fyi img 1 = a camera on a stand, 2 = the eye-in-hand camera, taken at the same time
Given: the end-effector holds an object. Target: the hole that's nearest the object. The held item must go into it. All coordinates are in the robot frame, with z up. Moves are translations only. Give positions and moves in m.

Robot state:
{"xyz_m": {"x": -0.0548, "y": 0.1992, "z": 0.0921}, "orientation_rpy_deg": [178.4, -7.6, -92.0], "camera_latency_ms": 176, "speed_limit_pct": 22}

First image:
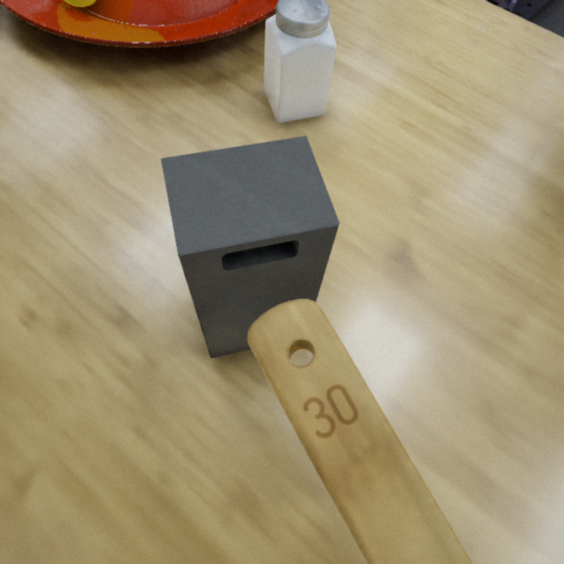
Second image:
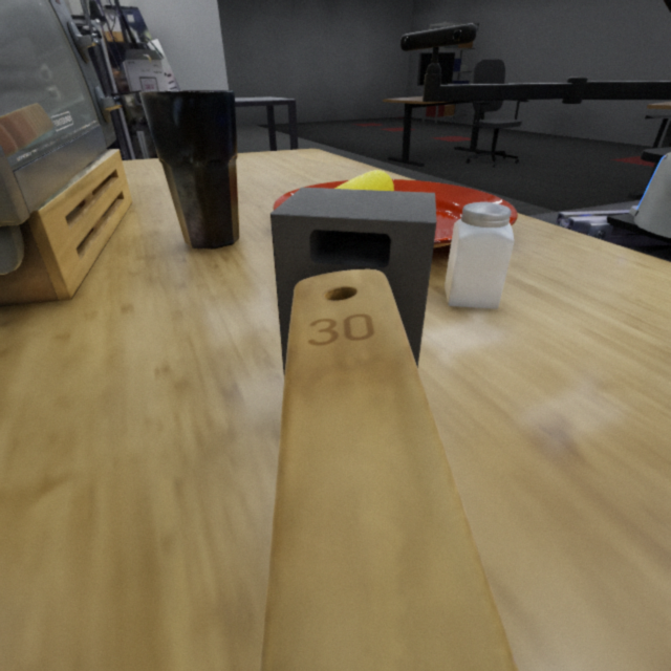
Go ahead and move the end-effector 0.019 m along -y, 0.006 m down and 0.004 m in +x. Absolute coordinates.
{"x": -0.0508, "y": 0.1802, "z": 0.0861}
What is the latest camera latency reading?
176 ms
